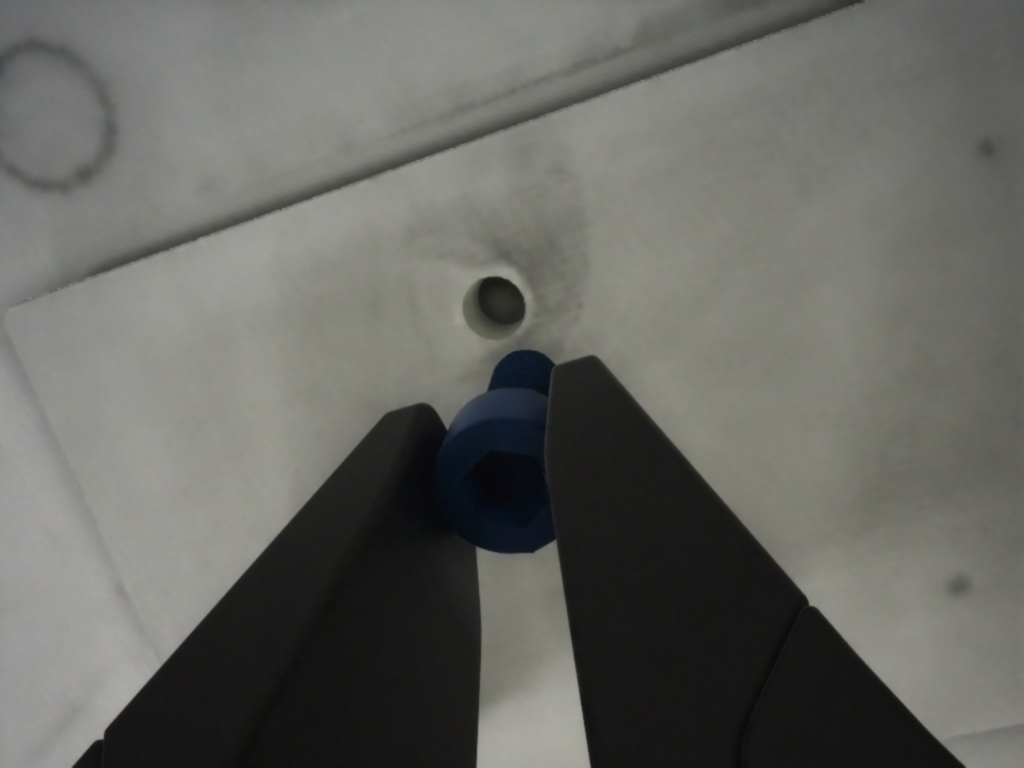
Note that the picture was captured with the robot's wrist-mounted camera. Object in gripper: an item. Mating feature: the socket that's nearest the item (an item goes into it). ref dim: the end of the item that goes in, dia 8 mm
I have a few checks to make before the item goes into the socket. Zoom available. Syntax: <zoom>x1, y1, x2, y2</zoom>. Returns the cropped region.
<zoom>400, 210, 750, 560</zoom>
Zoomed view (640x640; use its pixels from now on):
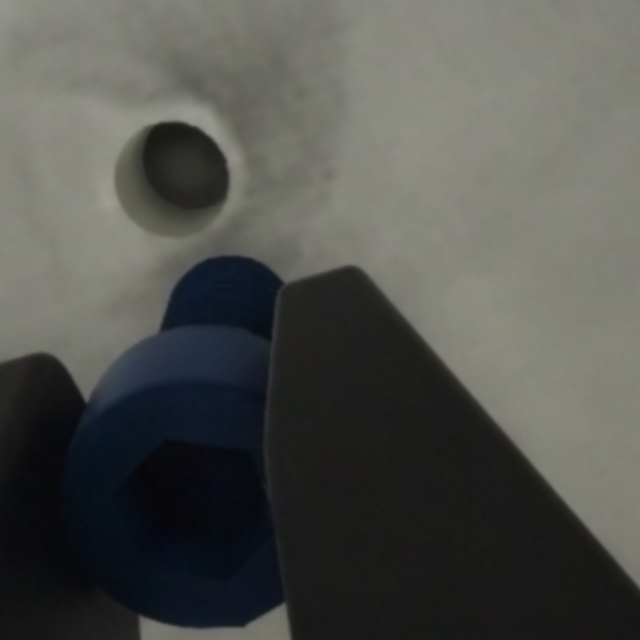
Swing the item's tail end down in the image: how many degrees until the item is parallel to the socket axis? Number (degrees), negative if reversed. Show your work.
Leading end at (231, 313)
20 mm back along its center line: (208, 439)
If it were straight, that would be at (192, 404)
The difference has a component of 35.4 px down in the image
At about 18.97 px/mm, that's 35.4 / 18.97 = 1.9 mm
Its tail end leans asin(1.9 / 20) = 5° that way, so its leading end points up in the image
So: -5
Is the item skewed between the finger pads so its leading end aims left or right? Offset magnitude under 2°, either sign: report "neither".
left
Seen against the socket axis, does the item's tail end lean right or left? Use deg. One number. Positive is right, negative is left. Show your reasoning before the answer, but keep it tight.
Leading end at (231, 313)
20 mm back along its center line: (208, 439)
If it were straight, that would be at (192, 404)
The difference has a component of 15.0 px right
At about 19.75 px/mm, that's 15.0 / 19.75 = 0.8 mm
Its tail end leans asin(0.8 / 20) = 2° that way, so its leading end points left
So: 2
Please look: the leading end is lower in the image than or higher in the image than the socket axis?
lower
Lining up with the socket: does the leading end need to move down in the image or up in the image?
up
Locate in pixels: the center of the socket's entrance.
(171, 179)
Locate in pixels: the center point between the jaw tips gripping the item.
(184, 402)
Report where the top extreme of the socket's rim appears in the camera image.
(171, 121)
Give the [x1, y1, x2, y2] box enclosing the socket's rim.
[115, 122, 228, 235]
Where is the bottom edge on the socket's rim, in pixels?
(171, 236)
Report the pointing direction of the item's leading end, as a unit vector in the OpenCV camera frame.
[0.08, -0.32, 0.94]
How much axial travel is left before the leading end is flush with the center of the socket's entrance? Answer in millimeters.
Can't tell exactly when looking along the axis: about 17 to 29 mm. A look from the side would settle it.
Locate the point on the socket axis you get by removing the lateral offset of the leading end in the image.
(128, 220)
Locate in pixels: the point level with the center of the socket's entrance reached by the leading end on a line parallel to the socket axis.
(255, 255)
